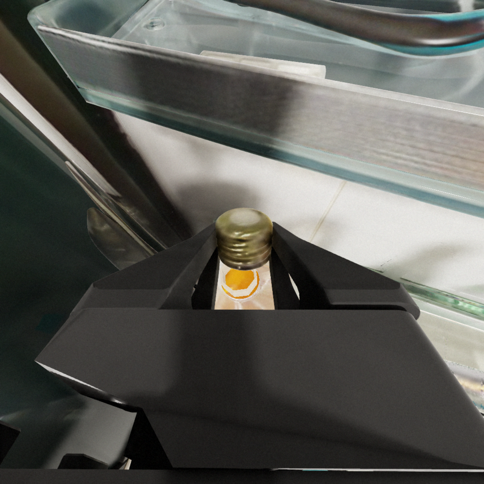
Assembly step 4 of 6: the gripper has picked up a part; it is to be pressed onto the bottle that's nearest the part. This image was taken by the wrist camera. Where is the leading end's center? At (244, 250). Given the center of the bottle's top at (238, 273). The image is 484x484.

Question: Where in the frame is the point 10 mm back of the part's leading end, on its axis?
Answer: (244, 236)
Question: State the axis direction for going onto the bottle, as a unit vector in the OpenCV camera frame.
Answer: [0.06, 0.40, 0.92]
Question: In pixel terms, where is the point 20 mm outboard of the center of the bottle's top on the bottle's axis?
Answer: (235, 263)
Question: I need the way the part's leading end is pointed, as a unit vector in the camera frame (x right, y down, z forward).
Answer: [0.00, 0.75, 0.66]
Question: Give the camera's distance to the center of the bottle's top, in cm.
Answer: 13.2 cm
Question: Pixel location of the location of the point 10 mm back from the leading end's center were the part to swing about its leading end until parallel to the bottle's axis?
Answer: (243, 243)
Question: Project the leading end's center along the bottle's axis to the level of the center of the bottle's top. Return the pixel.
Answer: (246, 261)
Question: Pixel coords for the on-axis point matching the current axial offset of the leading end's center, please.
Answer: (235, 263)
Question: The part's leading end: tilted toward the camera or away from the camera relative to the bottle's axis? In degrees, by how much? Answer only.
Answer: 24 degrees toward
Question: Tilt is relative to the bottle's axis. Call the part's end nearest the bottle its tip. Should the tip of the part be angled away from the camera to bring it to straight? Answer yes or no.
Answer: yes
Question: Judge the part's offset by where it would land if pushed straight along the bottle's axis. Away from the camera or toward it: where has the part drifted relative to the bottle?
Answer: Away from it
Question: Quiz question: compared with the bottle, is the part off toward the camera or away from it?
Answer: Away from it
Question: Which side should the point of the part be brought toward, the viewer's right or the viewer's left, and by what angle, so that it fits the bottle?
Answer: The viewer's right, 8°
